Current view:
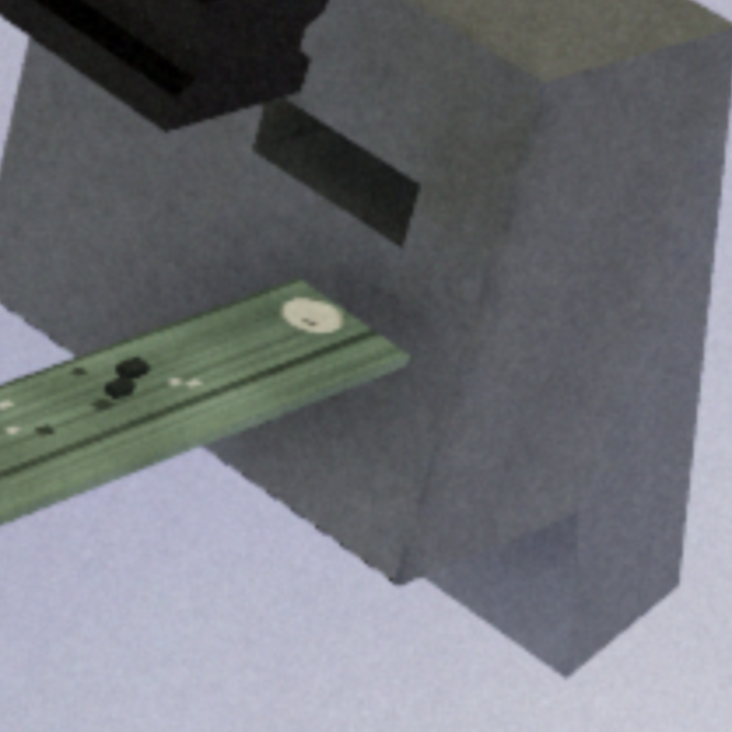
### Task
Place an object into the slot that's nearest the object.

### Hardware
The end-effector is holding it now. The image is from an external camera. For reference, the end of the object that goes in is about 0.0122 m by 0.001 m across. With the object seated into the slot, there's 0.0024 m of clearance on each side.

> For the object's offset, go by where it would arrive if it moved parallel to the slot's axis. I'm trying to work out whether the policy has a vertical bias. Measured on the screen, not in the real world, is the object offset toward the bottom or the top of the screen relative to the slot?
Bottom
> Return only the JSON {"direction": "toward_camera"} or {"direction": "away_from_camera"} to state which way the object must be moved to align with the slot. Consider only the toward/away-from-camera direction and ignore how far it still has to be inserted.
{"direction": "away_from_camera"}
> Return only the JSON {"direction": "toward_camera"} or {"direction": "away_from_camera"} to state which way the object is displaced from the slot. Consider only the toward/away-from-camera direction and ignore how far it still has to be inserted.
{"direction": "toward_camera"}
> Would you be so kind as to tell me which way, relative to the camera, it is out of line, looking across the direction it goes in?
Toward the camera
